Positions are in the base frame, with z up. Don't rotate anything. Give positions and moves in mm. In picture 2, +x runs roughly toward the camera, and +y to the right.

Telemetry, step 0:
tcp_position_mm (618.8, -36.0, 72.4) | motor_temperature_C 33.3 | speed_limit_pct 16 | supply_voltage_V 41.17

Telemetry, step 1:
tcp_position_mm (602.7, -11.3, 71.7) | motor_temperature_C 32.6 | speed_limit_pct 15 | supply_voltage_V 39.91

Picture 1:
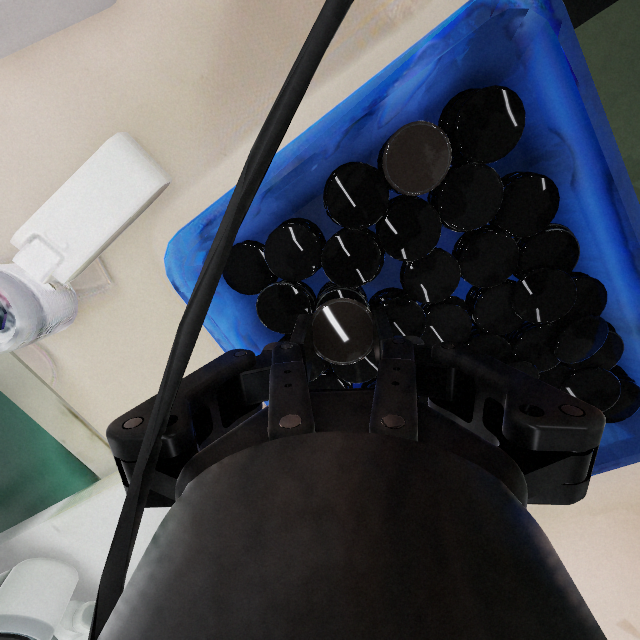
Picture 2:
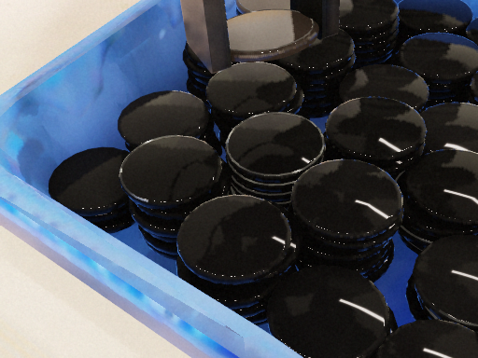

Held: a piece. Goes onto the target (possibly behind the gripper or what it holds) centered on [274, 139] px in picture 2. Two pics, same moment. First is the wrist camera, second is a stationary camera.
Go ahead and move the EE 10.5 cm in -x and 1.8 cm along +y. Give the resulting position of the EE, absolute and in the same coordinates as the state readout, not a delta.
(497.7, 6.7, 71.7)
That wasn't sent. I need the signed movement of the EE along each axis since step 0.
(-16.1, 24.7, -0.7)
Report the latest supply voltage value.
39.91 V
